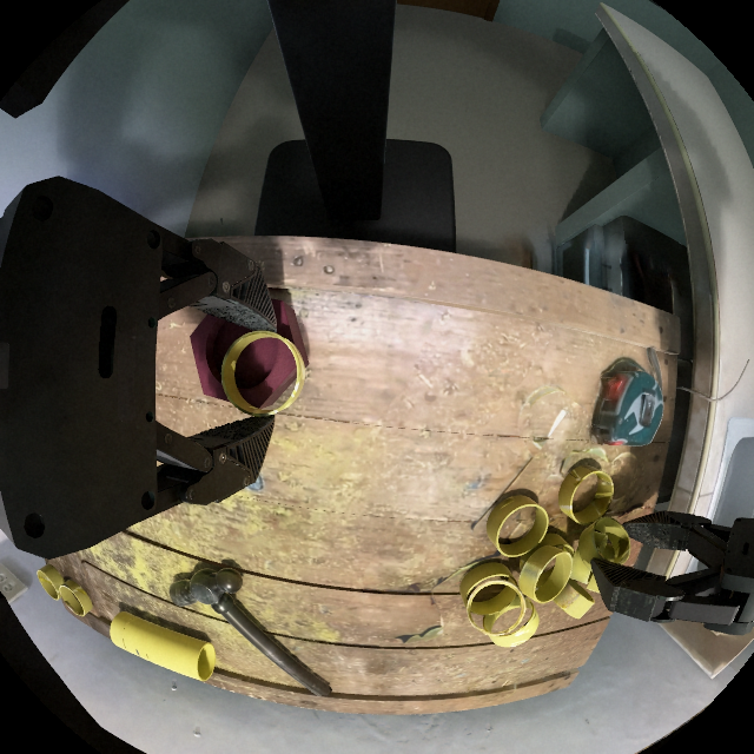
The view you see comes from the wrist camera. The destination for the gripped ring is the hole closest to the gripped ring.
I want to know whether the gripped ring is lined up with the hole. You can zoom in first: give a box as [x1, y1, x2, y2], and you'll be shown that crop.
[130, 210, 400, 480]
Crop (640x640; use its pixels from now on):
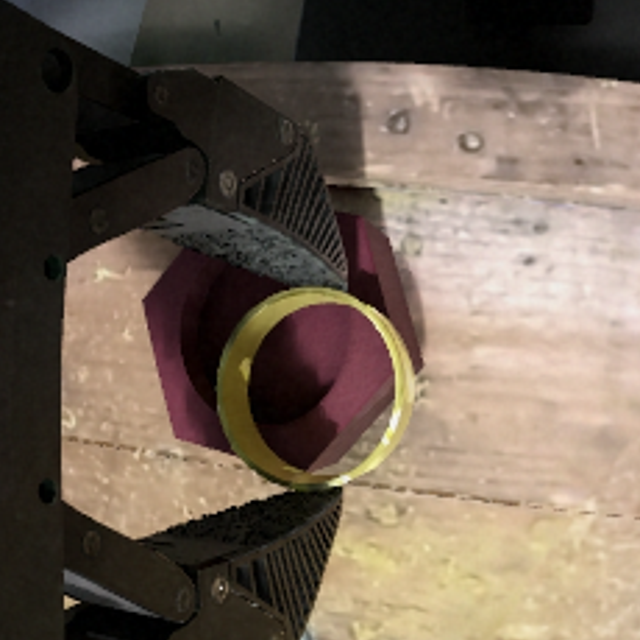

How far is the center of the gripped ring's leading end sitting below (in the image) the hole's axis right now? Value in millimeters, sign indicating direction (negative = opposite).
+15.1

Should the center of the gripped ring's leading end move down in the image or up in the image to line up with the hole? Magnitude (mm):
Up, 15.1 mm

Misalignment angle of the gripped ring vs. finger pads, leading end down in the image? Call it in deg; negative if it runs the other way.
0

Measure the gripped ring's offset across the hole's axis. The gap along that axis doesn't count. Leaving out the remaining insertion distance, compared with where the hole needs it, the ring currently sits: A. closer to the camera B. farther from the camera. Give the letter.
A

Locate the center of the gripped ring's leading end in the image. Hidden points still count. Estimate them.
(326, 388)

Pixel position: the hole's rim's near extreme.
(352, 336)

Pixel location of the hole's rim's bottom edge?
(253, 427)

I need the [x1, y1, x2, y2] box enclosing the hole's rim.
[179, 232, 351, 427]

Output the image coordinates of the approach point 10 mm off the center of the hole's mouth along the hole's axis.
(247, 326)

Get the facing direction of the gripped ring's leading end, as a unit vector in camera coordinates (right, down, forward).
[-0.08, 0.00, 1.00]

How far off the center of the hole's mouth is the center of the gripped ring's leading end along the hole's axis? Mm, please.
4.5 mm

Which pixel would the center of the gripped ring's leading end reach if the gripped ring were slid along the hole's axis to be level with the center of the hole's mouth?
(331, 388)
